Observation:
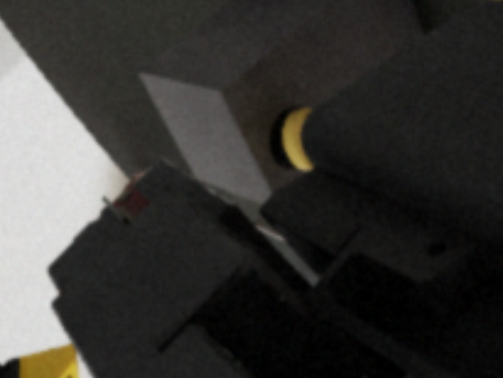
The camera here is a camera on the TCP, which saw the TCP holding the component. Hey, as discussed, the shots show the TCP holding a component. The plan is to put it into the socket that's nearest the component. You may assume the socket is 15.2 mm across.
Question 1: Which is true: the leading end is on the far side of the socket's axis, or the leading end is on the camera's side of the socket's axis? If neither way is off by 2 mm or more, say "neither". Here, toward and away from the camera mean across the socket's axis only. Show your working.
Leading end at (299, 140), socket at (294, 137)
Gap along the axis ≈ 4.7 mm
Pushed straight in, it lands at (285, 137)
Its miss has a component of 8.3 px towards the camera
Scale that way ≈ 3.05 px/mm
Offset = 8.3 / 3.05 = 2.7 mm
Final answer: camera's side

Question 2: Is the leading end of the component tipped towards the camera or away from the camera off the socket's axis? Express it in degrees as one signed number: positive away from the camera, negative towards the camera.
-4

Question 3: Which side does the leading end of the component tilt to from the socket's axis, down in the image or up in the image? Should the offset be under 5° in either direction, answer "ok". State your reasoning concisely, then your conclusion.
Leading end at (299, 140)
10 mm back along its center line: (334, 134)
If it were straight, that would be at (330, 148)
The difference has a component of 15.1 px up in the image
At about 4.51 px/mm, that's 15.1 / 4.51 = 3.3 mm
Its tail end leans asin(3.3 / 10) = 19° that way, so its leading end points down in the image
Final answer: down

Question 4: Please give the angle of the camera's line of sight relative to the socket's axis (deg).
45°
